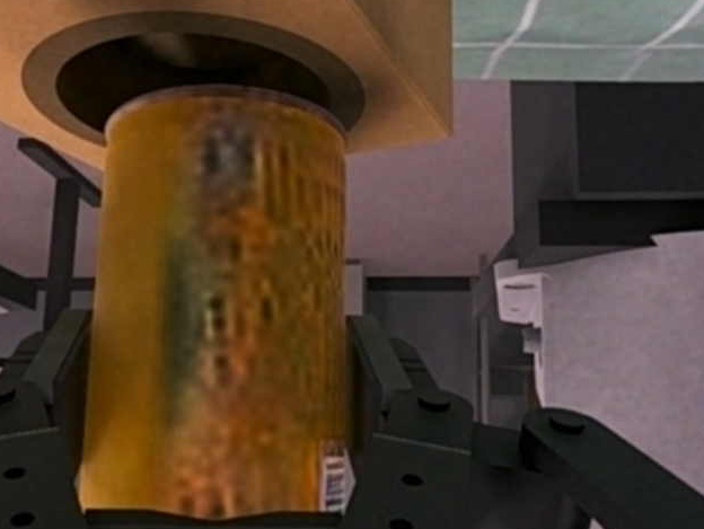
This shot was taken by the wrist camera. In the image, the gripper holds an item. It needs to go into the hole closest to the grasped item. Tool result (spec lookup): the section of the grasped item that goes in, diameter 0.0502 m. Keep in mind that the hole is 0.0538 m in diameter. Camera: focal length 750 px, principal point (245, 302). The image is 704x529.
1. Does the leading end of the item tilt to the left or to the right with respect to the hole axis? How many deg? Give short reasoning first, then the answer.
Leading end at (227, 138)
50 mm back along its center line: (217, 378)
If it were straight, that would be at (215, 378)
The difference has a component of 1.8 px to the right
At about 5.07 px/mm, that's 1.8 / 5.07 = 0.4 mm
Its tail end leans asin(0.4 / 50) = 0° that way
=> 0 deg
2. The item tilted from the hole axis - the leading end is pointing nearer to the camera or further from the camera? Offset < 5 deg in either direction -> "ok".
ok
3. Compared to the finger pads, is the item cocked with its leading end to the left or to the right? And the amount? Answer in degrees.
Right, 1 deg
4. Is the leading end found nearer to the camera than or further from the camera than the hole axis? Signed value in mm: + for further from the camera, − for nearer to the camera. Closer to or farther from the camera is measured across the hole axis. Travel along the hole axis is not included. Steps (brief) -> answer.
Leading end at (227, 138), hole at (195, 104)
Gap along the axis ≈ 2.9 mm
Pushed straight in, it lands at (227, 125)
Its miss has a component of 18.5 px further from the camera
Scale that way ≈ 2.06 px/mm
Offset = 18.5 / 2.06 = 9.0 mm
=> 9.0
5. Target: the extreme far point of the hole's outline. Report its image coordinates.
(195, 155)
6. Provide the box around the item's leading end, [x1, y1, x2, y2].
[105, 83, 348, 179]
